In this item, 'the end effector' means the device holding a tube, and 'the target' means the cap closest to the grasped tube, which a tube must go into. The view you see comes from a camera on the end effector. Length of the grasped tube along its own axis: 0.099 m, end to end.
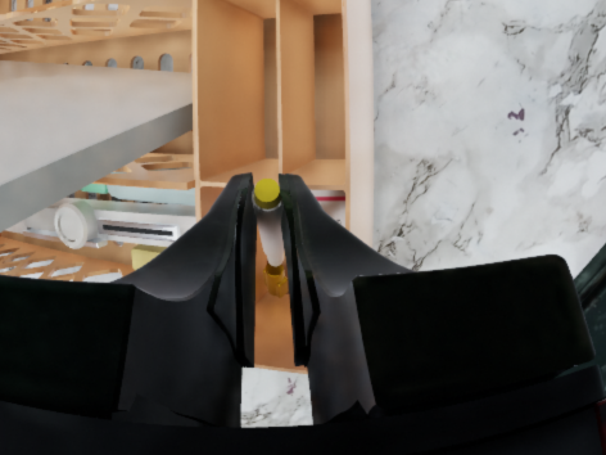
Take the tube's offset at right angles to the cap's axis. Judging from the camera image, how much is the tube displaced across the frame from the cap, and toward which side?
1.0 mm toward the right
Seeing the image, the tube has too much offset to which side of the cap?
The right
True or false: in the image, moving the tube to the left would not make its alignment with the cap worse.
True
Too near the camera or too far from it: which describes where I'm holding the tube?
Too near the camera.
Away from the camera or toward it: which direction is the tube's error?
Toward the camera.
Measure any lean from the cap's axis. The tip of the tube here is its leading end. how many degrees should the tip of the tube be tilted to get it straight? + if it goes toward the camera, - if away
+14°
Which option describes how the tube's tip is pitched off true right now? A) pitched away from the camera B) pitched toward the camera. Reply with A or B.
A
